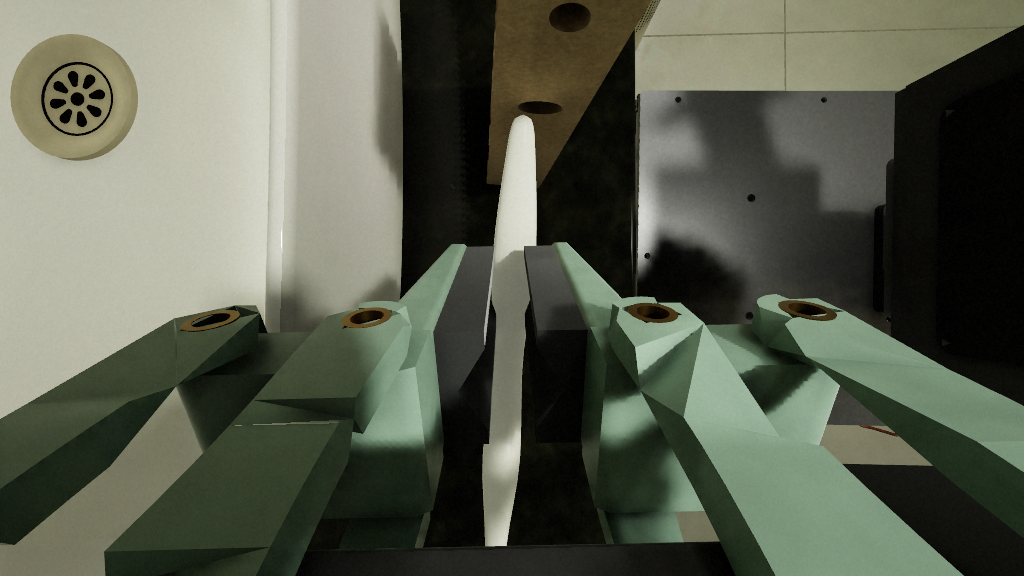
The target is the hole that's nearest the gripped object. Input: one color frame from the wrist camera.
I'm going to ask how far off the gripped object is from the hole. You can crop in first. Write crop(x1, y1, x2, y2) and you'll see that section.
crop(410, 60, 610, 260)
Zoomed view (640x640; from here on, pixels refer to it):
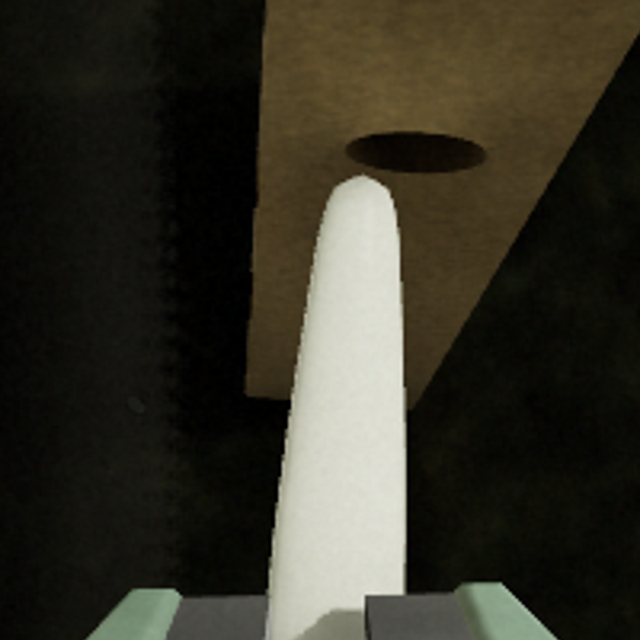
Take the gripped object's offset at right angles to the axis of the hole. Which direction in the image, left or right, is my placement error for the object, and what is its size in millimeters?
Left, 5 mm
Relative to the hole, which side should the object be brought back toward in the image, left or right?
Right
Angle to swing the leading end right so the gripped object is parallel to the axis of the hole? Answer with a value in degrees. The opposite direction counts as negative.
0
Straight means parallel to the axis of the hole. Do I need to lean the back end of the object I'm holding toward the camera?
No.
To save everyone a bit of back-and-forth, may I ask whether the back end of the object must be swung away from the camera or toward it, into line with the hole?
Away
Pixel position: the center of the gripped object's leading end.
(362, 178)
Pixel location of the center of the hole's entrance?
(415, 153)
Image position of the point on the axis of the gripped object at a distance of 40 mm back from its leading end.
(337, 565)
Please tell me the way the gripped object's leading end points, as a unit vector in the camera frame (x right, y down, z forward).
[0.06, -0.98, 0.19]
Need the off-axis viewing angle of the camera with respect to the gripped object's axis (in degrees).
55°
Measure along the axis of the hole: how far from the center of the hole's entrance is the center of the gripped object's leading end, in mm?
3 mm
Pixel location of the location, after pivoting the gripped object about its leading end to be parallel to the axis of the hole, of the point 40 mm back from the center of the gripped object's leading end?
(335, 583)
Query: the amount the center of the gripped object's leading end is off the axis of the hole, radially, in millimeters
5 mm
